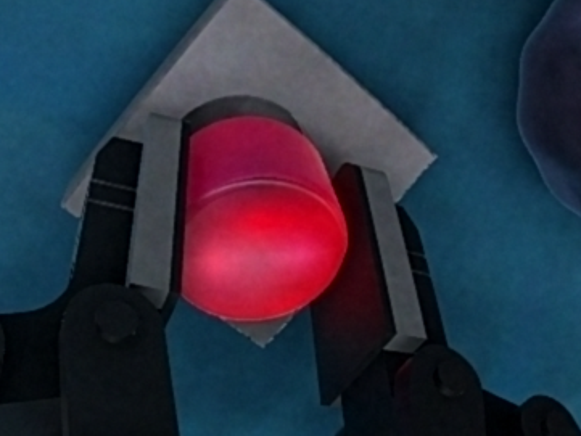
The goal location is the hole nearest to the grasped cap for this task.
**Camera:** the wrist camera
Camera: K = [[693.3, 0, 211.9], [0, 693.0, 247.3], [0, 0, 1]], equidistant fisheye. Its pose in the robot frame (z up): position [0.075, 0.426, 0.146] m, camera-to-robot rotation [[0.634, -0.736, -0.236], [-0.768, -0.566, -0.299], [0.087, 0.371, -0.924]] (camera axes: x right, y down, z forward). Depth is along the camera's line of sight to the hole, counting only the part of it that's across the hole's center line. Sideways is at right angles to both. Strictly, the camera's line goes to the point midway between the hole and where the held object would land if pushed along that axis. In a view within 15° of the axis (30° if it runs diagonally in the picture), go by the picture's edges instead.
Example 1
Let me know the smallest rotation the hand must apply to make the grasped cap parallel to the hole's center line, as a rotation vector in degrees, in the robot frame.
[-9, 12, 0]

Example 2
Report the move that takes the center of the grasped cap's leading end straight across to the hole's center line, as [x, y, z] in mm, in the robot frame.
[0.0, -0.1, 0.0]

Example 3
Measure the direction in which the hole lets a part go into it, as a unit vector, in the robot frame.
[0.00, 0.00, -1.00]

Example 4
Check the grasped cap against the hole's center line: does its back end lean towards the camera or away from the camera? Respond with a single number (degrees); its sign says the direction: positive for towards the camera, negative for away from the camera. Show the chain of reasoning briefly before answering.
Leading end at [244, 191]
10 mm back along its center line: [251, 223]
If it were straight, that would be at [252, 208]
The difference has a component of 13.4 px away from the camera
At about 5.58 px/mm, that's 13.4 / 5.58 = 2.4 mm
Its back end leans asin(2.4 / 10) = 14° that way, so its leading end points towards the camera
So: -14

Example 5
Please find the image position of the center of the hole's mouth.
[238, 176]

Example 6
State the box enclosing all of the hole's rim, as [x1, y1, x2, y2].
[155, 95, 319, 253]

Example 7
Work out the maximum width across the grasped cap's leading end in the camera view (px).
165

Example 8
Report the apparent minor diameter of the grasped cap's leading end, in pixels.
137

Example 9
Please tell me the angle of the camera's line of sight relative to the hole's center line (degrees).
18

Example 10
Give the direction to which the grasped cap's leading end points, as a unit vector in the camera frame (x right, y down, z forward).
[-0.07, -0.61, 0.79]

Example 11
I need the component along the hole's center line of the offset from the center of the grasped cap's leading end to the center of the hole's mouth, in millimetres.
9.6

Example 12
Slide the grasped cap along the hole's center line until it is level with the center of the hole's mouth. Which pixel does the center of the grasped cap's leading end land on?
[237, 176]
